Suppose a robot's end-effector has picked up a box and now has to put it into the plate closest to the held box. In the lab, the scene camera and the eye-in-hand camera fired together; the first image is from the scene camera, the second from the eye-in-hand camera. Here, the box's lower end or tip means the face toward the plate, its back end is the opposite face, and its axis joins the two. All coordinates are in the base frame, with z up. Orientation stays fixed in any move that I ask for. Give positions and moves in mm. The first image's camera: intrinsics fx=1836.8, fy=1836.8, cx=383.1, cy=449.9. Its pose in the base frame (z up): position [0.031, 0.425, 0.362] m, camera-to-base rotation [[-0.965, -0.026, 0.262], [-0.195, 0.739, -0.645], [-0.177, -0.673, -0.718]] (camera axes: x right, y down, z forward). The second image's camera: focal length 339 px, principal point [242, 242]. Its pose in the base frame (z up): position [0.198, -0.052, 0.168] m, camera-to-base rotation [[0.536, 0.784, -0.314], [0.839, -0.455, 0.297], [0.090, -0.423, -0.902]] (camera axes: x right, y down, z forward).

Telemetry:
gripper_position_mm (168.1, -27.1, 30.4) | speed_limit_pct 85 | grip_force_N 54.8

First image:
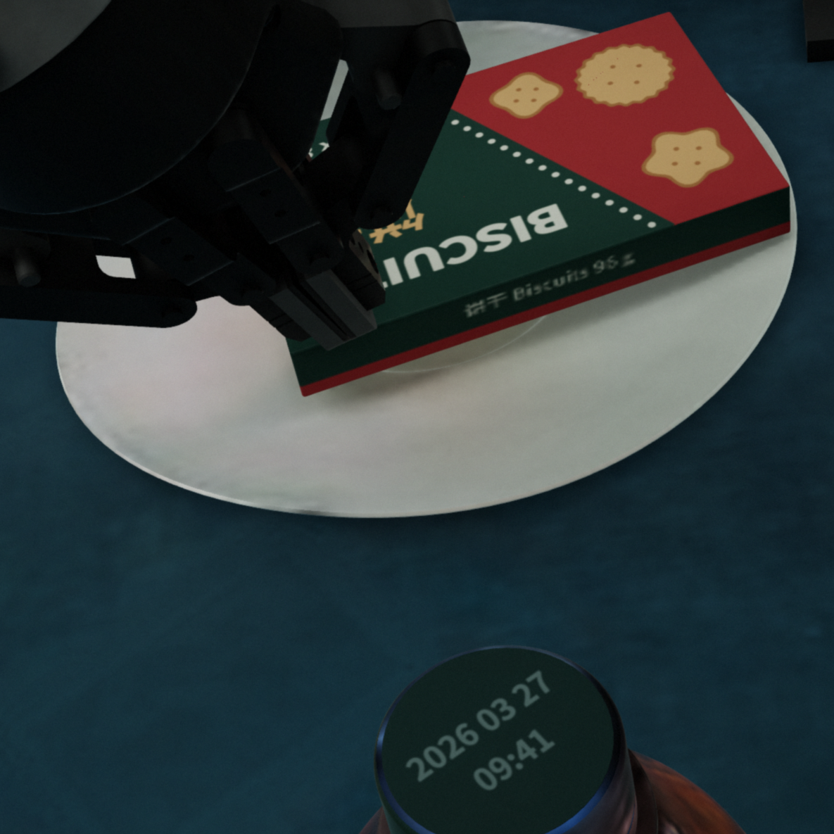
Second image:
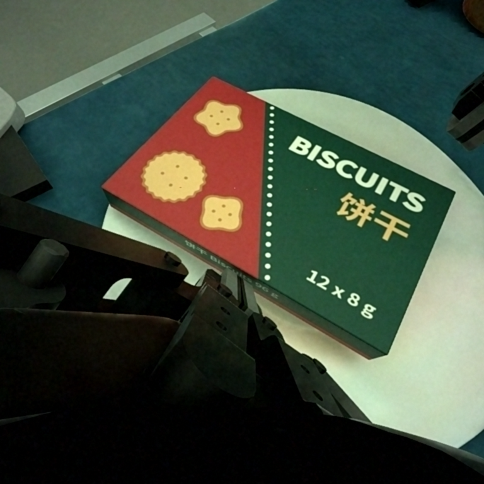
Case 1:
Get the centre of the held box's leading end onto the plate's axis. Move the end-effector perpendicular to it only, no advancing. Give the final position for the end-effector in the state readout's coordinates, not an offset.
(193.6, -19.7, 30.4)
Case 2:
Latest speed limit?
85%
